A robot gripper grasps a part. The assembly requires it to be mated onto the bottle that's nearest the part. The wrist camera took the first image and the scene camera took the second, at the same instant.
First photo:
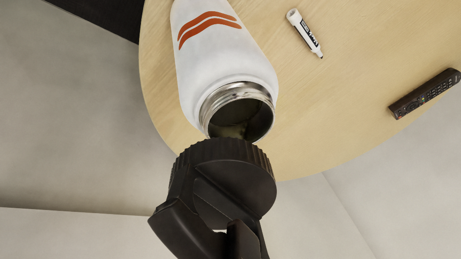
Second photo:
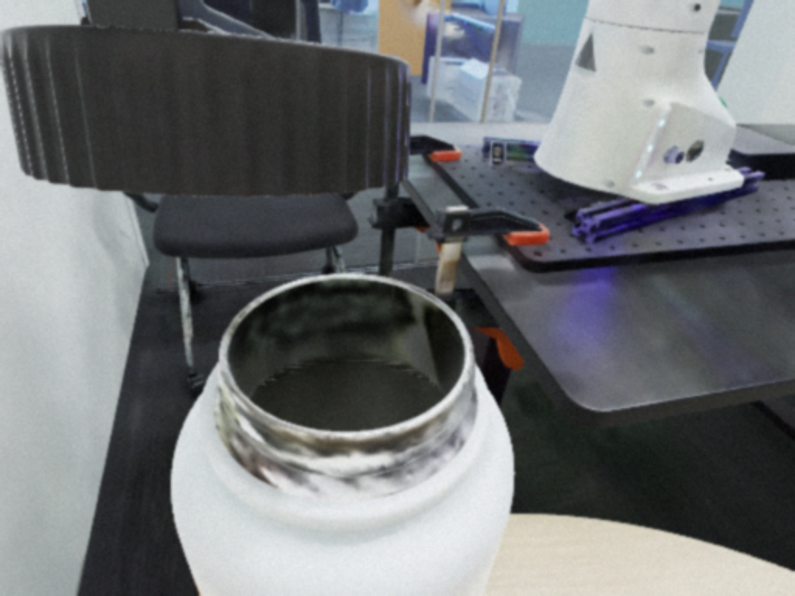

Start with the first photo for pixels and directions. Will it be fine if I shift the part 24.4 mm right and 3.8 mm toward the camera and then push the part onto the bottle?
No. Tilt the part's tail end 6.6° right and 12.0° away from the camera, pivoting on its leading end. Then make that move, and slide it straight on.
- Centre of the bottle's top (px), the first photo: x=241, y=126
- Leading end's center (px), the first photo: x=221, y=175
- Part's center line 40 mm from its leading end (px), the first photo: x=224, y=229
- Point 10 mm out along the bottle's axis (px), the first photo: x=244, y=135
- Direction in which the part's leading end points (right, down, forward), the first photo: [-0.07, -0.57, 0.82]
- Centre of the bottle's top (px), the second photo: x=349, y=338
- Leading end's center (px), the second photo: x=235, y=168
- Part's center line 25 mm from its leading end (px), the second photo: x=226, y=26
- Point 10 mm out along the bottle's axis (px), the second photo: x=349, y=302
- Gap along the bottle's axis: 36.3 mm
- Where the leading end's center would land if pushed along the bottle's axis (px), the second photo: x=254, y=313
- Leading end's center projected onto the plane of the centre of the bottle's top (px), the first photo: x=213, y=138
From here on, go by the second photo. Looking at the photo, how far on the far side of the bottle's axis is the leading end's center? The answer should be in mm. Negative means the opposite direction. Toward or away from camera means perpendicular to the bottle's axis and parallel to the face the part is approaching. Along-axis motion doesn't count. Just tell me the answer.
11.9
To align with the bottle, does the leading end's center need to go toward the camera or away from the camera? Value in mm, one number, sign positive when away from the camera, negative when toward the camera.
-11.9
